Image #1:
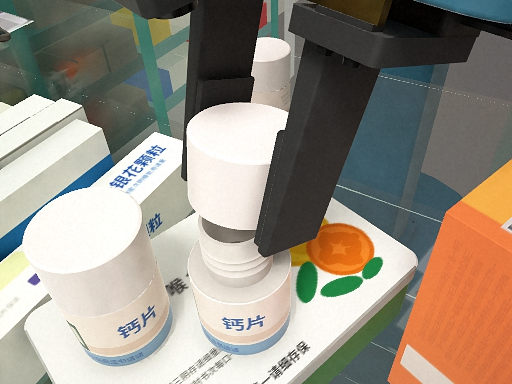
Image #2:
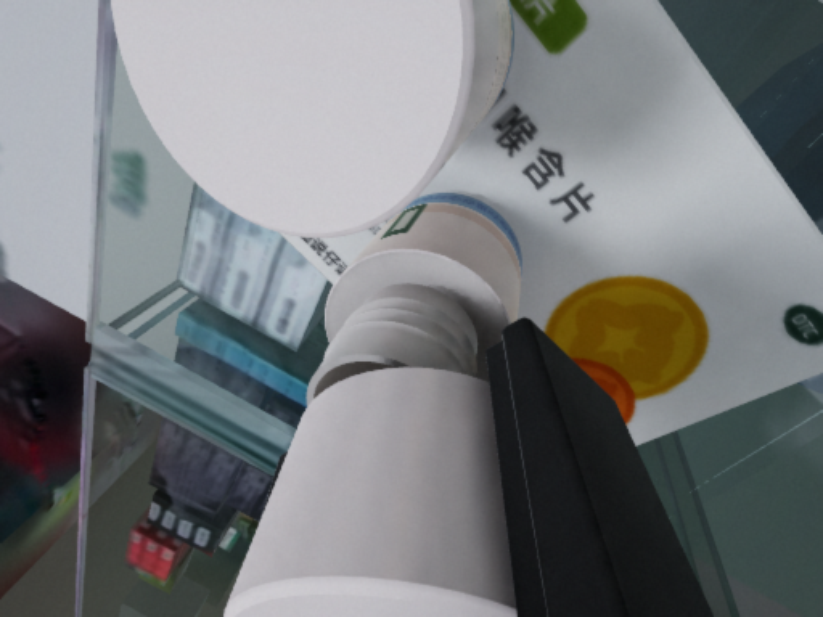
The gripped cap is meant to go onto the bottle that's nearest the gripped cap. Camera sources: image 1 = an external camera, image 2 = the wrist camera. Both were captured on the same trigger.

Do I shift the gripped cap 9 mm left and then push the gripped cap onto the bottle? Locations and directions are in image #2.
Not yet. Tilt the gripped cap's rear end 9° left and 4° toward the camera, pivoting on its leading end. Then make that move, and push it straight on.
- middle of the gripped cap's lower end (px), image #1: (244,193)
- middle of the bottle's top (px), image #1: (234,217)
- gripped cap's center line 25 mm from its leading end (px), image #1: (248,132)
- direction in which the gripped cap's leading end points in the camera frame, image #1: [-0.07, 0.80, 0.59]
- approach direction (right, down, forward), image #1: [0.04, 0.73, 0.68]
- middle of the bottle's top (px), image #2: (379,419)
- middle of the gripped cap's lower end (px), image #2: (425,459)
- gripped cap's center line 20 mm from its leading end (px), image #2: (409,602)
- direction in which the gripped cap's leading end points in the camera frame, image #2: [0.12, -0.60, 0.79]
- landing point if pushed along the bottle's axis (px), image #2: (430,441)
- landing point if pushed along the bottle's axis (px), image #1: (244,201)
